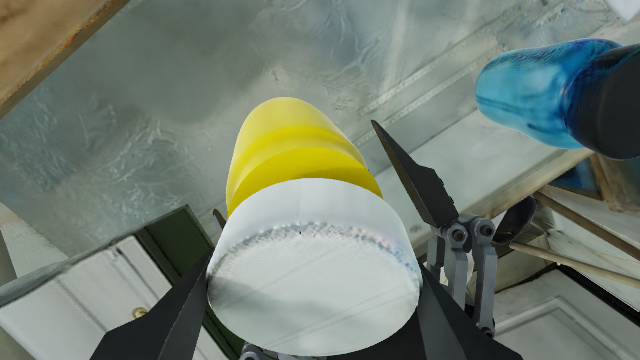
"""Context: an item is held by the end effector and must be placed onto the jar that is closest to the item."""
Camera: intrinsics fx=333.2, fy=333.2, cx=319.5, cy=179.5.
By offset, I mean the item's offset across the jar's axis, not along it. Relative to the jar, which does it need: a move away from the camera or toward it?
toward
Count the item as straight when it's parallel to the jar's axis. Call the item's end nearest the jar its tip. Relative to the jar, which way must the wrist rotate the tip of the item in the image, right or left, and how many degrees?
Left, 13 degrees
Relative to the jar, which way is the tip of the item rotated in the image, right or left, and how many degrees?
Right, 13 degrees
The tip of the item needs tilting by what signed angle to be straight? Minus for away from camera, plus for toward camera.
-12°
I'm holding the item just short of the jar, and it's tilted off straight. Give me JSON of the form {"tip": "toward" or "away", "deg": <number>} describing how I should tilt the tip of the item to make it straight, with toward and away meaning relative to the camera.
{"tip": "away", "deg": 12}
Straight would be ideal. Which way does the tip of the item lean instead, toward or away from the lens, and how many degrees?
Toward the lens, 12°
